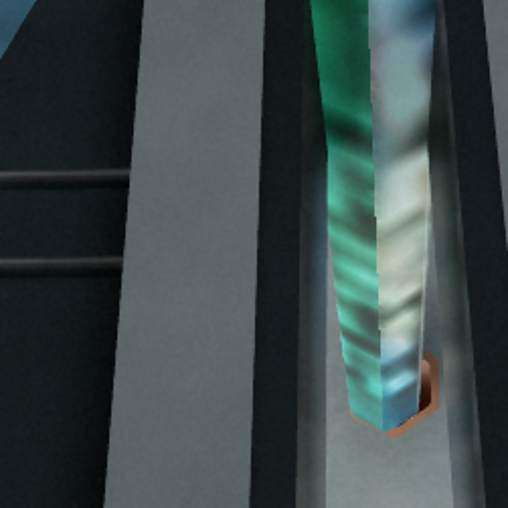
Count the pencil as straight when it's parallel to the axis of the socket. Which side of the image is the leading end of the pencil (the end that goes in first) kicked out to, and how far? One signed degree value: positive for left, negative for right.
15°

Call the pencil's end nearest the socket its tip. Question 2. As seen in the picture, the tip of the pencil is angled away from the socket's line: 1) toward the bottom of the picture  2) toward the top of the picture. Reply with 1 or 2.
2

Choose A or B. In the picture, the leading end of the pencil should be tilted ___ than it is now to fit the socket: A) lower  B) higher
A

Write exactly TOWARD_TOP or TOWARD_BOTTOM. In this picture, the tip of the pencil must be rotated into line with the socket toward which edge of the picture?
TOWARD_BOTTOM

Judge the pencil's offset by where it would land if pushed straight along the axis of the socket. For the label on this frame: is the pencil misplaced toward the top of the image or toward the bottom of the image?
Bottom

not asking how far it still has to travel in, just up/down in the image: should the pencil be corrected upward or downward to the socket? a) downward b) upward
b
